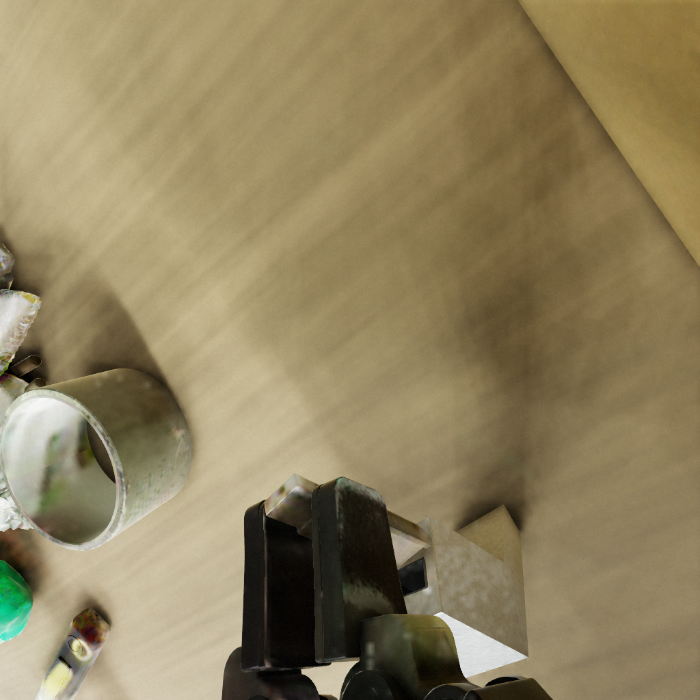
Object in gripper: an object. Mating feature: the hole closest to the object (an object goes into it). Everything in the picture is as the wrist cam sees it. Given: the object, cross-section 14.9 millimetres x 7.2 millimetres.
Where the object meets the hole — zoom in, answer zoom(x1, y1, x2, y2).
zoom(250, 450, 490, 690)
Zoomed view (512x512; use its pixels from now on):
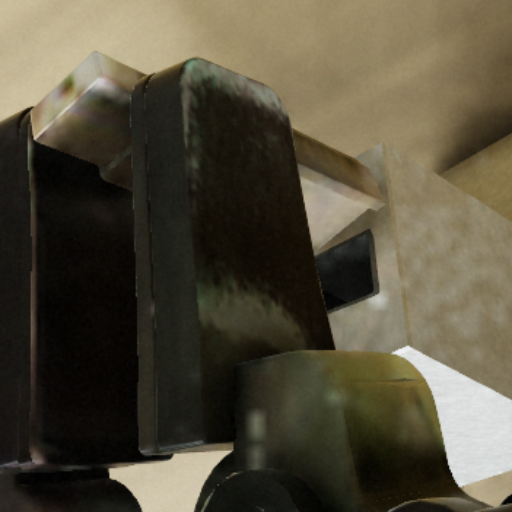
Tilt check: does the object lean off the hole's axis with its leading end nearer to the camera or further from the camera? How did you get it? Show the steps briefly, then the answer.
If it were straight, the object would be seen about 49° from end-on
It's seen about 38° from end-on
Its rear end leans 49 - 38 = 11° nearer to the camera, so its leading end points further from the camera
So: Further
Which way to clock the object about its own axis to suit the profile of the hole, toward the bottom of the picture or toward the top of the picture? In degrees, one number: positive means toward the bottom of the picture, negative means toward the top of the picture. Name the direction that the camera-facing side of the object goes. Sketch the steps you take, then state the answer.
Across its leading end, its midline runs from (303, 242) to (376, 182)
Matched to the hole, that would run from (300, 230) to (380, 193)
So it's rolled about 14° toward the top of the picture
So: 14
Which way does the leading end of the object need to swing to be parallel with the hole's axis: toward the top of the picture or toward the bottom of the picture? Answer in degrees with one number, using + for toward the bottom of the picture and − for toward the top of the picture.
5
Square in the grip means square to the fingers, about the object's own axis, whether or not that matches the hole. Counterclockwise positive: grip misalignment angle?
+16°
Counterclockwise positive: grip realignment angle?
-16°
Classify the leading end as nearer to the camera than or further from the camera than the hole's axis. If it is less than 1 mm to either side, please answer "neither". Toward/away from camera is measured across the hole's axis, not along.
neither
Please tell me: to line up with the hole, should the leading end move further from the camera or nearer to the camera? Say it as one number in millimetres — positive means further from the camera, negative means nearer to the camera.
-0.1
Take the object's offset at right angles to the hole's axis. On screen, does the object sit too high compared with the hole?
Yes
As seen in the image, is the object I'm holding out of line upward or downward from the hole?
upward
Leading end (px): (339, 212)
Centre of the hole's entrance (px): (329, 281)
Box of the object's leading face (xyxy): [296, 163, 385, 257]
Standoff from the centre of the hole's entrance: 3.1 mm
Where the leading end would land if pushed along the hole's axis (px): (353, 220)
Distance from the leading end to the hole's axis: 9.0 mm
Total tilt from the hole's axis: 11°
